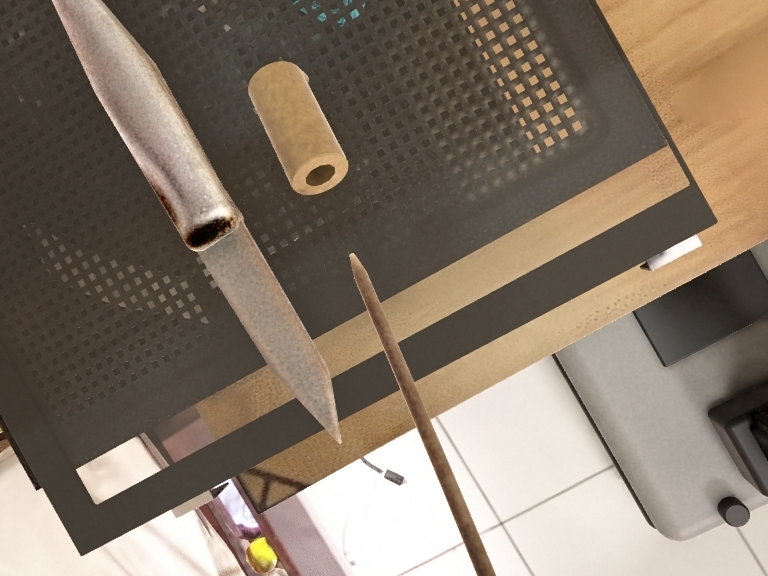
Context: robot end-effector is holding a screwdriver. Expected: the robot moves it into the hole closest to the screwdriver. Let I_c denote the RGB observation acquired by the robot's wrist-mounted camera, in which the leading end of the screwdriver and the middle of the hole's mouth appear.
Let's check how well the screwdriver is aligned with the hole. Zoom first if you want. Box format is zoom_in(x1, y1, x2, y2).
zoom_in(200, 80, 440, 320)
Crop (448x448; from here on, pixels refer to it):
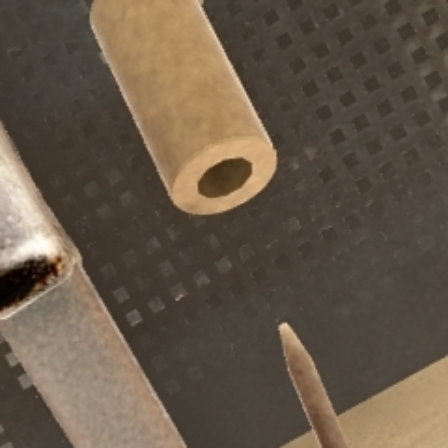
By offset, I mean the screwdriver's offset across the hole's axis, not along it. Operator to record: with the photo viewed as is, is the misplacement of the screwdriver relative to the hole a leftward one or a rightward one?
Leftward
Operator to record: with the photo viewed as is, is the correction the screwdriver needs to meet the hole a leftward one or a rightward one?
Rightward
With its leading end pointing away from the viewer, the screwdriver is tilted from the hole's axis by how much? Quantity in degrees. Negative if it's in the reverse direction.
9
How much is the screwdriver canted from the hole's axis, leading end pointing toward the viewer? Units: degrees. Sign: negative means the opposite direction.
-9
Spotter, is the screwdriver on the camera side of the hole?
No
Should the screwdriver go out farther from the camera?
No
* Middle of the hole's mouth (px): (225, 178)
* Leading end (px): (283, 326)
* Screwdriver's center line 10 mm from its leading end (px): (303, 373)
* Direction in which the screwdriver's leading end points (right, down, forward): [-0.34, -0.79, 0.51]
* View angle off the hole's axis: 57°
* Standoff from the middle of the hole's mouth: 25.6 mm
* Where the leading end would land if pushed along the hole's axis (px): (225, 205)
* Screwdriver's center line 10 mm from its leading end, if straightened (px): (307, 376)
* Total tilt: 9°
